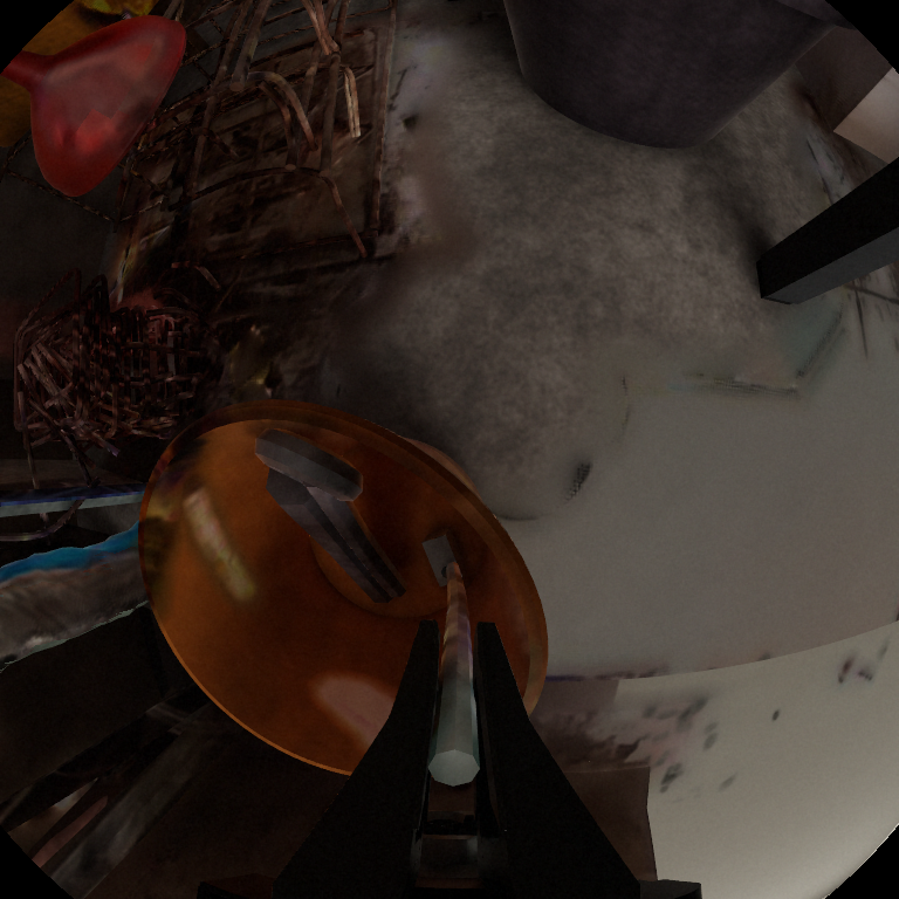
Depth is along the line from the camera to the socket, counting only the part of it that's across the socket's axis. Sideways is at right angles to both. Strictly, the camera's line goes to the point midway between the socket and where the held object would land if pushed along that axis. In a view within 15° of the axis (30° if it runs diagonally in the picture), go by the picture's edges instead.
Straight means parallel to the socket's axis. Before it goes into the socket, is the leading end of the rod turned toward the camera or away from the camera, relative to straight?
away
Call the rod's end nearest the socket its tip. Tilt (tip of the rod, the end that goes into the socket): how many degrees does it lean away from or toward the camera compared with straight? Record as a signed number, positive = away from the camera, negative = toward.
11.3°
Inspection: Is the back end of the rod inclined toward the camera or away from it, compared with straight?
The back end is inclined 11.3° toward the camera.
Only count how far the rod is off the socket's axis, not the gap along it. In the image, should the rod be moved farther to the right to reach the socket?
No
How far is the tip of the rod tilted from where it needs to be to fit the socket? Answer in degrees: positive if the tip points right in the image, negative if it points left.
-3.6°
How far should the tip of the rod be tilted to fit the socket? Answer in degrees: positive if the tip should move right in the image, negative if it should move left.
+3.6°
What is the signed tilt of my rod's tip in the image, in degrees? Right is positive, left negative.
-3.6°
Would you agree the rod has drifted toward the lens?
Yes
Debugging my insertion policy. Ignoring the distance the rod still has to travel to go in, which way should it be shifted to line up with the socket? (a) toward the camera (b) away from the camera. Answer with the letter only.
b
